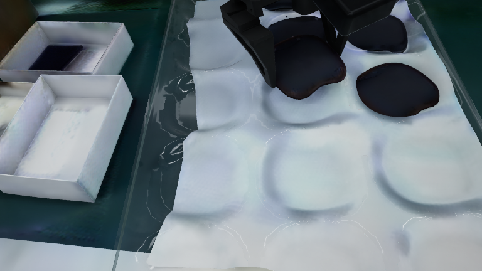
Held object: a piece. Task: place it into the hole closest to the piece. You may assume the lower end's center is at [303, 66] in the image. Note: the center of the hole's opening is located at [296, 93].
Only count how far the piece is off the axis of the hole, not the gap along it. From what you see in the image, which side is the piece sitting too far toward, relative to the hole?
The right
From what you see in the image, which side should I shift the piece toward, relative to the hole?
The left
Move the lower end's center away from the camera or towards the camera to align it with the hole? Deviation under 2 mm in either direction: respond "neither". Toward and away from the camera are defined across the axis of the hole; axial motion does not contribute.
towards
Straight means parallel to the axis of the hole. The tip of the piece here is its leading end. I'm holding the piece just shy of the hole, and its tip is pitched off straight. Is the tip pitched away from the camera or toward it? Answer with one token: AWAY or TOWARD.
AWAY
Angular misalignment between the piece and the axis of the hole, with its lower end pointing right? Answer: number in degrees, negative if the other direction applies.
-5
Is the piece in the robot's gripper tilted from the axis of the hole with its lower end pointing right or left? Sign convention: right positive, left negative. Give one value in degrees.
-5
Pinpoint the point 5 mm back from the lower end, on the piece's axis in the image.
[304, 62]
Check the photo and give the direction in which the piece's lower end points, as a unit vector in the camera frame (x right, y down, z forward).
[0.05, 0.51, 0.86]
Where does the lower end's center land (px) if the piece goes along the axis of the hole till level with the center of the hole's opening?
[303, 81]
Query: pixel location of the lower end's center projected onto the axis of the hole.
[296, 78]
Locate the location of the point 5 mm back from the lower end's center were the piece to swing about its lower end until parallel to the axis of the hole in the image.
[303, 62]
